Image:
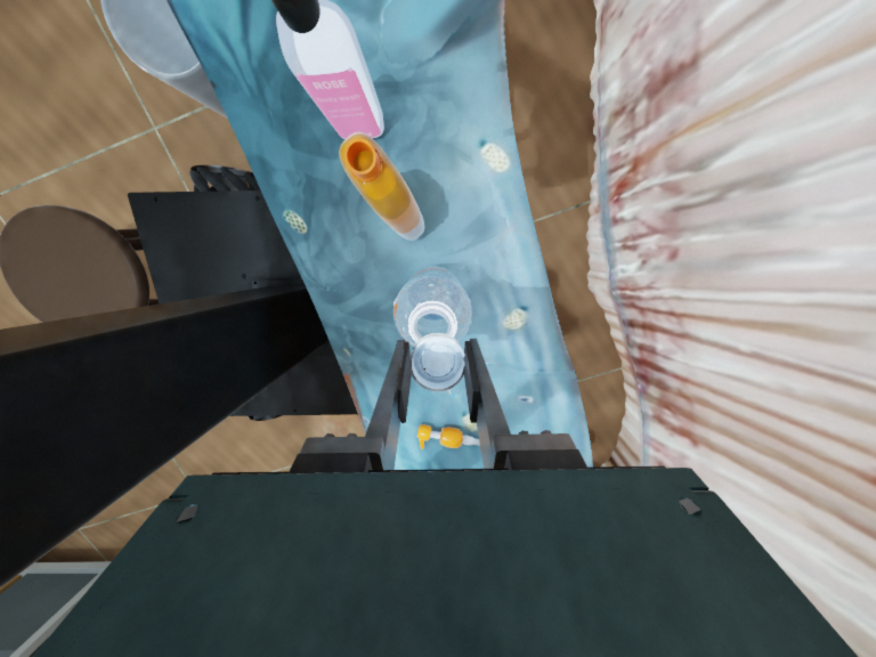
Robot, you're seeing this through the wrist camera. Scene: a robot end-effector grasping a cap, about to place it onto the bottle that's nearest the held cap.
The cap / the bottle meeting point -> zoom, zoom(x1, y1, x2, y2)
zoom(370, 260, 510, 400)
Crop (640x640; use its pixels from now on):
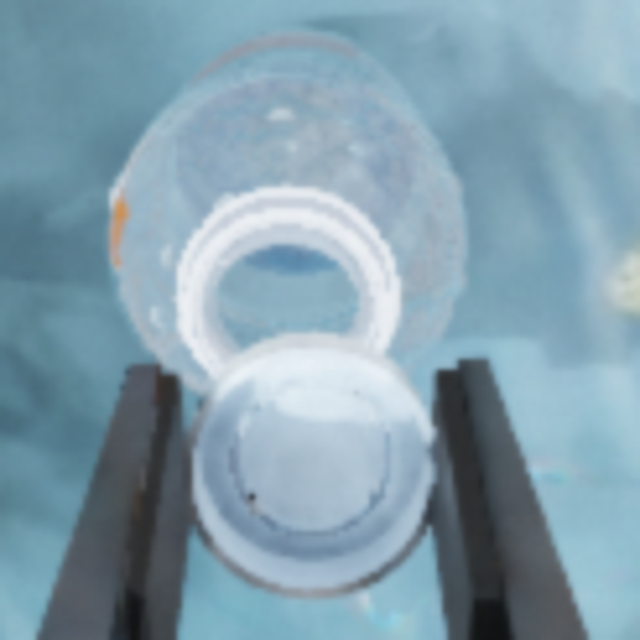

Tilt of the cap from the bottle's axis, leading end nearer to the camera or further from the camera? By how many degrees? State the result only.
further, 5°

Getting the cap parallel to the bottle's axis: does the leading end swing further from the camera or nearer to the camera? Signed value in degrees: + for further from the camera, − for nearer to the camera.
-5

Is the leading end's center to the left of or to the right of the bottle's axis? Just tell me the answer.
right

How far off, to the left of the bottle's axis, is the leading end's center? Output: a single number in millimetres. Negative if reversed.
-4.2

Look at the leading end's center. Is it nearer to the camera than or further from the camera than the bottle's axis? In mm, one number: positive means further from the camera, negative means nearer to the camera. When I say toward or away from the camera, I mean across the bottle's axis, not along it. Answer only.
10.0

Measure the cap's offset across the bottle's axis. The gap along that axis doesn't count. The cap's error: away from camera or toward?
Away from the camera.
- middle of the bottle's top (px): (286, 320)
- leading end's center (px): (311, 450)
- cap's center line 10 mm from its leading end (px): (311, 471)
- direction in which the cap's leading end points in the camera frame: [0.00, -0.17, 0.99]
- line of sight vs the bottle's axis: 15°
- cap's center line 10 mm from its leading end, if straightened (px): (311, 477)
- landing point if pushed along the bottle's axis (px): (310, 378)
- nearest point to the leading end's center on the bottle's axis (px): (282, 382)
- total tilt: 5°
